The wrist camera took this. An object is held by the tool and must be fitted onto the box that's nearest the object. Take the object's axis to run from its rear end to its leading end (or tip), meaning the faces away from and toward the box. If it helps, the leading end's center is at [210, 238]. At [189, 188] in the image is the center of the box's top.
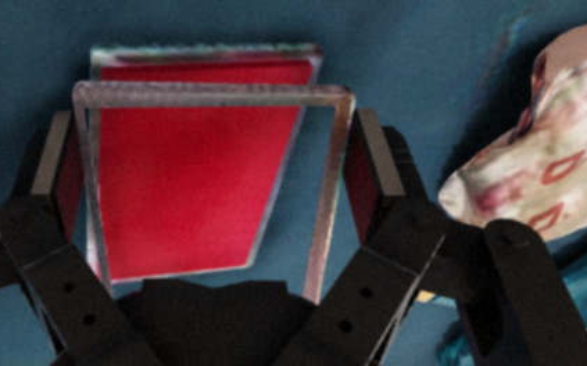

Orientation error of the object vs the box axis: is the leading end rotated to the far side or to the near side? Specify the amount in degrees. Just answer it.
10° to the far side
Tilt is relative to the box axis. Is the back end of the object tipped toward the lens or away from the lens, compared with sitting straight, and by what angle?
Toward the lens, 10°
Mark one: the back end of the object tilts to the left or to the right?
left
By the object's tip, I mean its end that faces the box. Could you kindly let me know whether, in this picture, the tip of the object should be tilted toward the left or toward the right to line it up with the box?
The tip should be tilted toward the left.
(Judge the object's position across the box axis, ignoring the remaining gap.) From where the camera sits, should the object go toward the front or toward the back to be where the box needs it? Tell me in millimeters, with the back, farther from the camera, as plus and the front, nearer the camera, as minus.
+3 mm
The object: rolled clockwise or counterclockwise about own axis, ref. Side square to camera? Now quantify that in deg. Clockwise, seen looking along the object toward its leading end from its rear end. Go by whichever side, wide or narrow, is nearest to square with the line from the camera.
2° clockwise
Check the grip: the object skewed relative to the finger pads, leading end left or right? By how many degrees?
1° left
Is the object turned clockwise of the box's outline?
No.
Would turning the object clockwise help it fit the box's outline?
Yes.
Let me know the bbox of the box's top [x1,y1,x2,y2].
[93, 65, 315, 283]
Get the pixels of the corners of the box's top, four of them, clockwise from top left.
[102, 72], [315, 65], [246, 265], [93, 283]
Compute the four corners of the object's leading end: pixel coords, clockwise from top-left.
[73, 81], [358, 78], [307, 349], [112, 344]
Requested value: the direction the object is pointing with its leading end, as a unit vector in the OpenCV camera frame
[0.05, -0.58, 0.81]
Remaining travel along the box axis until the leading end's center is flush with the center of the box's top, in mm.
28 mm
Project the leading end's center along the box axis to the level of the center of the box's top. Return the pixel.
[191, 182]
